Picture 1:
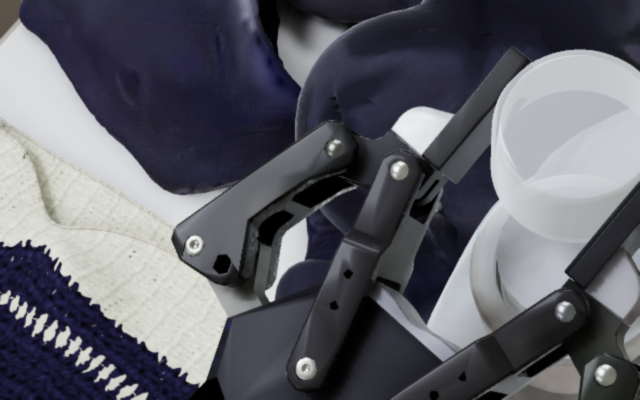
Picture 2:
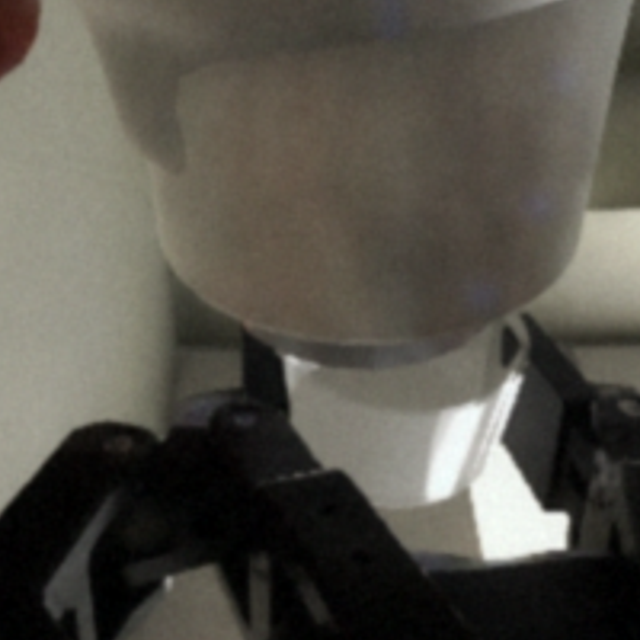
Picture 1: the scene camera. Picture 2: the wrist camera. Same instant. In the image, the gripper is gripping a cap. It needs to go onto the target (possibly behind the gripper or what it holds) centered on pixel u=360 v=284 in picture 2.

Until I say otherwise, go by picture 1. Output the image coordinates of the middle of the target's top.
[567, 252]
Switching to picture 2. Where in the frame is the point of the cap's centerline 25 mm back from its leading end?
[383, 421]
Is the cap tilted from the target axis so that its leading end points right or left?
right
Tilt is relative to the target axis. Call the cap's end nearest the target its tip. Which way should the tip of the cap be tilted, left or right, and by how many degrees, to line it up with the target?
Left, 3.7 degrees
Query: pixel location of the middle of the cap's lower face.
[397, 324]
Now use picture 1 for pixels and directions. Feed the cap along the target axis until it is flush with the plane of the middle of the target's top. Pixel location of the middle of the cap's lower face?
[579, 192]
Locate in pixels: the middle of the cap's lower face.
[576, 163]
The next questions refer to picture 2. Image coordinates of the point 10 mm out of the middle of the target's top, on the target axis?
[359, 335]
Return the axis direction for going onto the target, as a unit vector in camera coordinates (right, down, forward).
[-0.06, -0.77, -0.63]
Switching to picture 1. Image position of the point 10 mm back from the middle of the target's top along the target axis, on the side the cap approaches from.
[566, 239]
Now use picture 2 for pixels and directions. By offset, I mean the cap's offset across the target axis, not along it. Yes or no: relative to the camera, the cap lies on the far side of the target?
Yes
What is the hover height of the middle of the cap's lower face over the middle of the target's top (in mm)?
20.6 mm
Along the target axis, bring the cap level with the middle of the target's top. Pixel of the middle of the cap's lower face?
[404, 225]
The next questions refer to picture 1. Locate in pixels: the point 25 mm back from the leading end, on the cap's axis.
[577, 126]
